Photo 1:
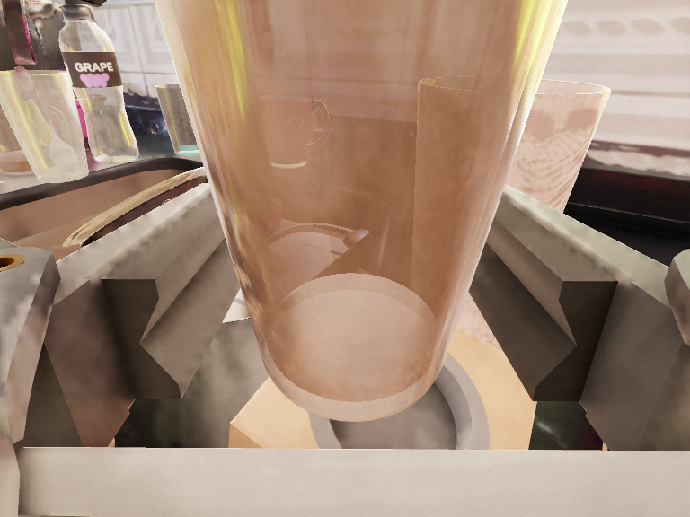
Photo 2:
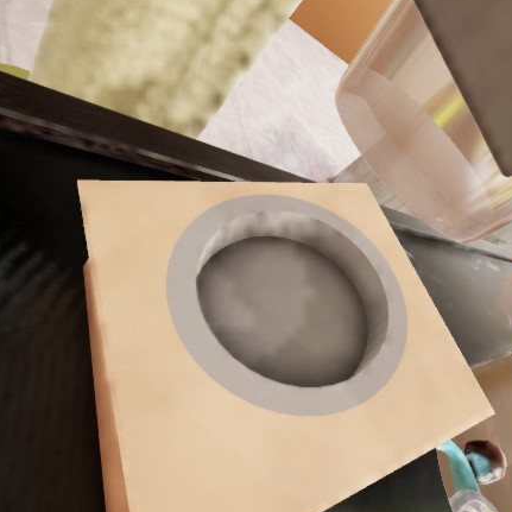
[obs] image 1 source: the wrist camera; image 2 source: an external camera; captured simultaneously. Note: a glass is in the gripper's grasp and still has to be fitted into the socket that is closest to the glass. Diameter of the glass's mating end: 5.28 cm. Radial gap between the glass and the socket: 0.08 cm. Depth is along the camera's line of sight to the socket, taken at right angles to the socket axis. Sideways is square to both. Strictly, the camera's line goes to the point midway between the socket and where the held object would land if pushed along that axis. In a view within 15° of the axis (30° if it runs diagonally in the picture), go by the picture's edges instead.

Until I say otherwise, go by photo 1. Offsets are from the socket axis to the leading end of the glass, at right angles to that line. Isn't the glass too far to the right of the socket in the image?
No

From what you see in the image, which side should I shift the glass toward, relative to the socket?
The right

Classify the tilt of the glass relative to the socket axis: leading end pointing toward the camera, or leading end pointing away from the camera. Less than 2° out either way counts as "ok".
ok

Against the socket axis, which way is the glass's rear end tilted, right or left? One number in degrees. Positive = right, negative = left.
-16

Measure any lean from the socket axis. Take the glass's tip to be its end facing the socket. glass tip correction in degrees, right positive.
-16
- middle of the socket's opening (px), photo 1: (400, 403)
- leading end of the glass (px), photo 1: (352, 343)
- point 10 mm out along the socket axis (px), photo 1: (410, 391)
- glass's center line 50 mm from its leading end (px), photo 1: (355, 185)
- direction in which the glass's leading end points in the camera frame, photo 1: [0.00, 0.81, 0.59]
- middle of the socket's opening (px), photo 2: (302, 287)
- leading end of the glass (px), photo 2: (409, 164)
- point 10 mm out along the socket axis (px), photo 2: (315, 267)
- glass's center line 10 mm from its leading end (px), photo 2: (440, 134)
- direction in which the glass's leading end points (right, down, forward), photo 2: [-0.63, 0.53, 0.57]
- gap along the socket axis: 34 mm
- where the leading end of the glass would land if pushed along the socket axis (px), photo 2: (351, 243)
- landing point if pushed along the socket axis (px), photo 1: (329, 394)

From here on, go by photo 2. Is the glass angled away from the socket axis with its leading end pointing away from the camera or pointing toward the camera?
toward

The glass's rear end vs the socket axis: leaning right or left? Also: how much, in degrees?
right, 11°

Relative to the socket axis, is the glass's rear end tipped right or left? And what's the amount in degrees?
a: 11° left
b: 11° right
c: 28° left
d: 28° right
b

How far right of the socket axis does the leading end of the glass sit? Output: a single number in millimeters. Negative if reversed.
4

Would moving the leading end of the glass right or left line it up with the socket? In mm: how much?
left, 4 mm
